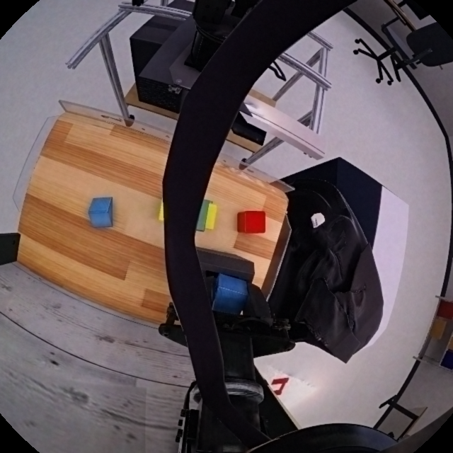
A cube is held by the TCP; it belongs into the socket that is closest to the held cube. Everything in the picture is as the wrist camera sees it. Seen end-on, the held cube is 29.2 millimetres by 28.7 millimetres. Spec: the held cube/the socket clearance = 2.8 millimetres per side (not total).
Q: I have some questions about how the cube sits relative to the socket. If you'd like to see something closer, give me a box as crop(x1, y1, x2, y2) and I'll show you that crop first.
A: crop(170, 250, 270, 350)
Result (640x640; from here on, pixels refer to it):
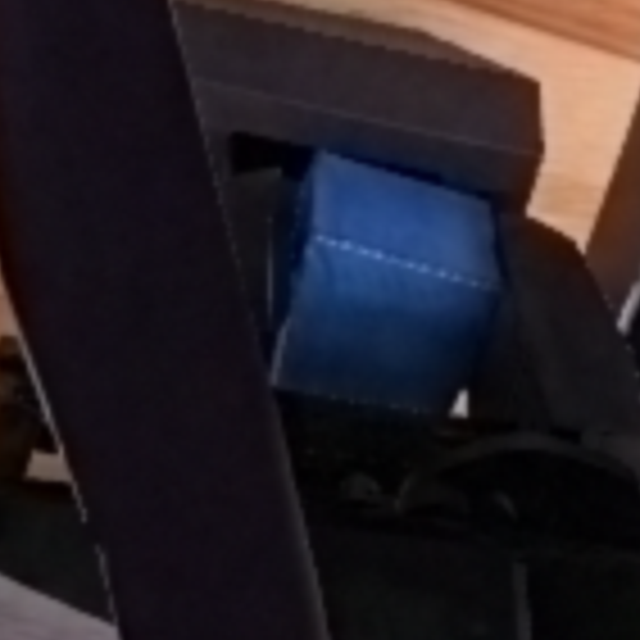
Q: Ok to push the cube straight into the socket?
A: Not yet. Tilt the cube's back end 4° left and 9° away from the camera, pivoting on its leading end. Turn it 8° counterclockwise, as seen from its back end. Move the cube 9.1 mm left and 2.1 mm away from the camera. Then slide it straight in.
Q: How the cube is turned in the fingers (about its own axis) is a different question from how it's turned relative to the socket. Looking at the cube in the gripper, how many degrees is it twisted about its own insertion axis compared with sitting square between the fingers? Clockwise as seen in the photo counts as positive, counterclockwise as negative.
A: 9°
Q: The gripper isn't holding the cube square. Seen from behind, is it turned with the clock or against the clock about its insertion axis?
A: It's turned with the clock.
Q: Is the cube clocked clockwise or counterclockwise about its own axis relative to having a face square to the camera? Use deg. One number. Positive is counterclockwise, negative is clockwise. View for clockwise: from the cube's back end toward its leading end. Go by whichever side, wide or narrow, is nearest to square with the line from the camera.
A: -22
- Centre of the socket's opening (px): (318, 238)
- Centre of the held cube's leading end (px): (373, 249)
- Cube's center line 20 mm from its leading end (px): (376, 310)
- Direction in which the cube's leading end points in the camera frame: [-0.01, -0.16, 0.99]
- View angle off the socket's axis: 36°
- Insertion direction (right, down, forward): [0.09, -0.30, 0.95]
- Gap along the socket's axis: 3.3 mm
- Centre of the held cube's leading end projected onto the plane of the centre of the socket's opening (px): (375, 238)
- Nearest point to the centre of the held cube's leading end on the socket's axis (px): (315, 250)
